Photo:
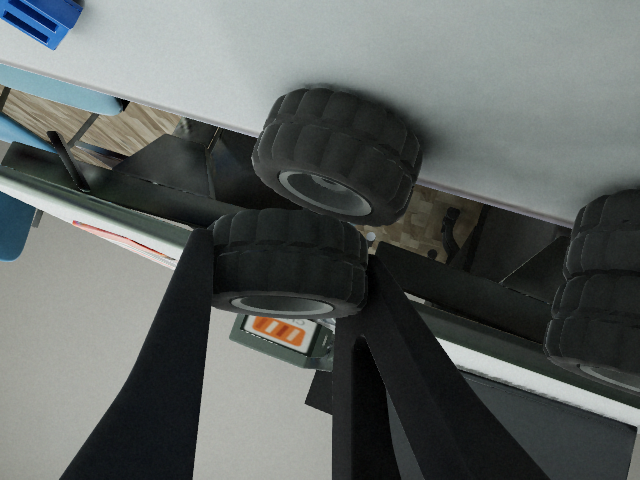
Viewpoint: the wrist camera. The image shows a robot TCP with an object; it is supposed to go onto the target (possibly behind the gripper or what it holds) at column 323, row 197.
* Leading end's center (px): (287, 234)
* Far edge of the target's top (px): (315, 214)
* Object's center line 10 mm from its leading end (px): (283, 286)
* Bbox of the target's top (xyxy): [251, 158, 399, 229]
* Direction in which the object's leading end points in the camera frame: [0.05, -0.95, 0.31]
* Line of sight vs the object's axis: 72°
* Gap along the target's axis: 8.5 mm
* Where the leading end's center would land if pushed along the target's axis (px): (303, 194)
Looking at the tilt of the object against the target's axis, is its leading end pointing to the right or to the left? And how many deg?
17° left
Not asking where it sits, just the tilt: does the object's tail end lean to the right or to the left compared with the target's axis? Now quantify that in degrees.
17° right
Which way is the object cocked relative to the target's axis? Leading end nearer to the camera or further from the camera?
Further
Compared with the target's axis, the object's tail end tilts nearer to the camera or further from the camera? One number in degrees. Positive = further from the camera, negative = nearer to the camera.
-8
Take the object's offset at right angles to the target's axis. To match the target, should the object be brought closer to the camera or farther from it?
Closer
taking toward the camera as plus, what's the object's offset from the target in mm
-3.4 mm
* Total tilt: 18°
